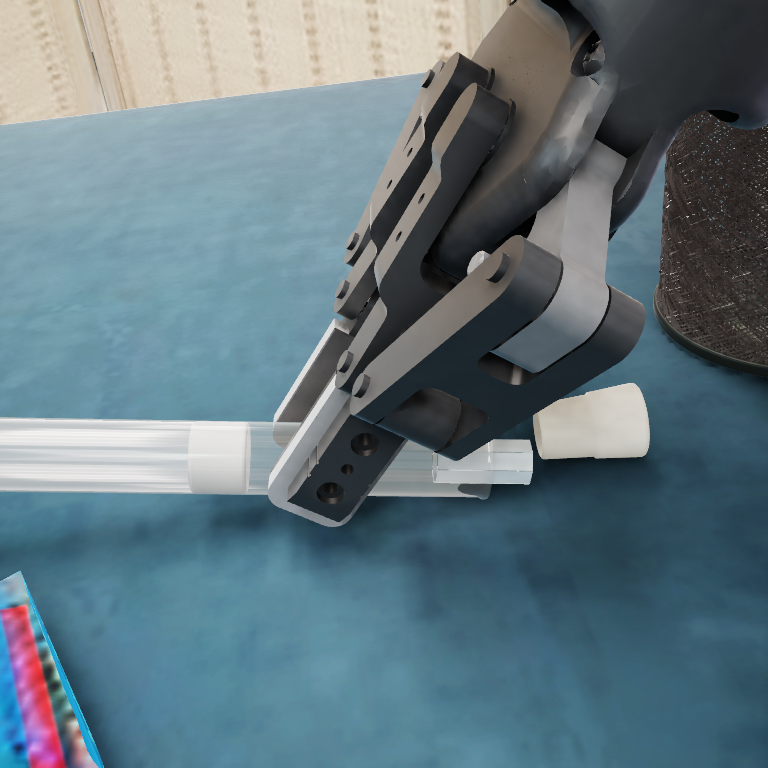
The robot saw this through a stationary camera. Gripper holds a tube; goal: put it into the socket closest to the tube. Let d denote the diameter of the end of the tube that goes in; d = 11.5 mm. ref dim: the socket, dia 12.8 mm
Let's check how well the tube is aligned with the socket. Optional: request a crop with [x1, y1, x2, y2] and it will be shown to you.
[330, 300, 600, 570]
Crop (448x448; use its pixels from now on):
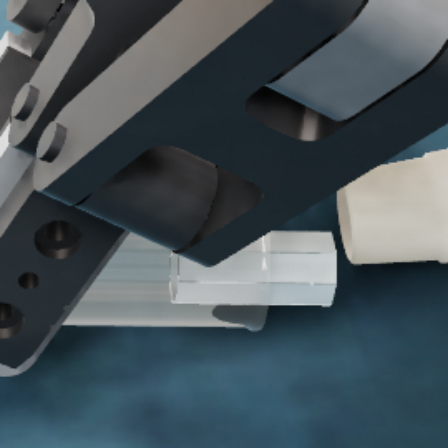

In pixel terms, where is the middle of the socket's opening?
(344, 219)

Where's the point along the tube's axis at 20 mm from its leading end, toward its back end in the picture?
(201, 266)

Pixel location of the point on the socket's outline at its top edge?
(338, 178)

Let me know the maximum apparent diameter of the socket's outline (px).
81

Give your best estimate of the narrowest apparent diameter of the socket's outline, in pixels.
11

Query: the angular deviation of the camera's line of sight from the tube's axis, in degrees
76.5

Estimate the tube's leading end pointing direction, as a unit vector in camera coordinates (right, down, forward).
[1.00, 0.02, 0.08]

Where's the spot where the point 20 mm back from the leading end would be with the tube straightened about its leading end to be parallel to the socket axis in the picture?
(201, 284)

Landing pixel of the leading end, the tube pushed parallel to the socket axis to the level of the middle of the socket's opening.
(352, 265)

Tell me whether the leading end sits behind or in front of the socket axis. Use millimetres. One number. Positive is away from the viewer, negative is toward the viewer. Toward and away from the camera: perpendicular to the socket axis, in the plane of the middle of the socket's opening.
-2

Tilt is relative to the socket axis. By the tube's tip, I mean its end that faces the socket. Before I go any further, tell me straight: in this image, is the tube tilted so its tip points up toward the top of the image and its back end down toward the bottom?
No

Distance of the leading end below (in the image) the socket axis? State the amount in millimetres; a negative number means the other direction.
7

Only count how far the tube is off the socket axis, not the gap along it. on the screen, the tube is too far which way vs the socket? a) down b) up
a

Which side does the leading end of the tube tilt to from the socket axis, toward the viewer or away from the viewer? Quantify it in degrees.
6.5° away

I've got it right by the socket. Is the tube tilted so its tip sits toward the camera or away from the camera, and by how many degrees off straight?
Tip away from the camera, 6.5°
